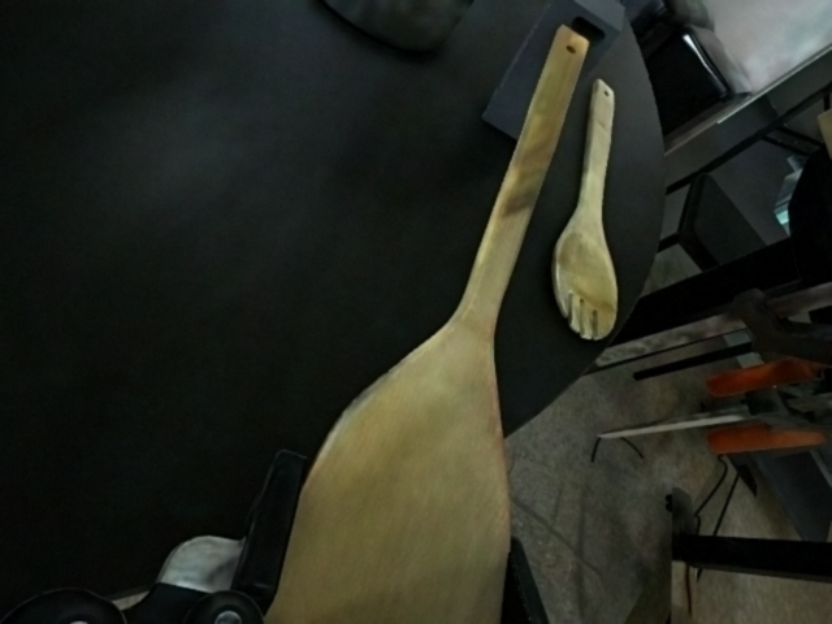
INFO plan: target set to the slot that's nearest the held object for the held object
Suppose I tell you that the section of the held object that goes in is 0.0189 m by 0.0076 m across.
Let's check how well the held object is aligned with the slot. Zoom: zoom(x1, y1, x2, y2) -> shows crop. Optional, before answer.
zoom(490, 0, 630, 140)
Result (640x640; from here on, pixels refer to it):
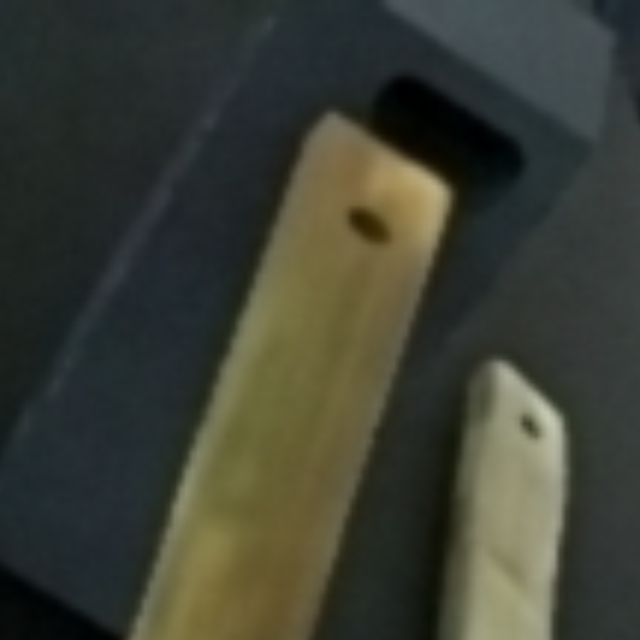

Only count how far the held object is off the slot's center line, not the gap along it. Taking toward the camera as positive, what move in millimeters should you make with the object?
-2.8 mm

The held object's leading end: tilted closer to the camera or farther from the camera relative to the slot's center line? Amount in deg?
4° closer

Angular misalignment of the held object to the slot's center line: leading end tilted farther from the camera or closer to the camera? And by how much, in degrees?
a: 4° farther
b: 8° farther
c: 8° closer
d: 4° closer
d

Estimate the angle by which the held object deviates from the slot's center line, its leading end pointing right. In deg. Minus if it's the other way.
1
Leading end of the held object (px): (378, 169)
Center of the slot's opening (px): (441, 147)
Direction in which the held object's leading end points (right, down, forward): [0.34, -0.79, 0.50]
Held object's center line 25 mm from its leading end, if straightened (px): (350, 261)
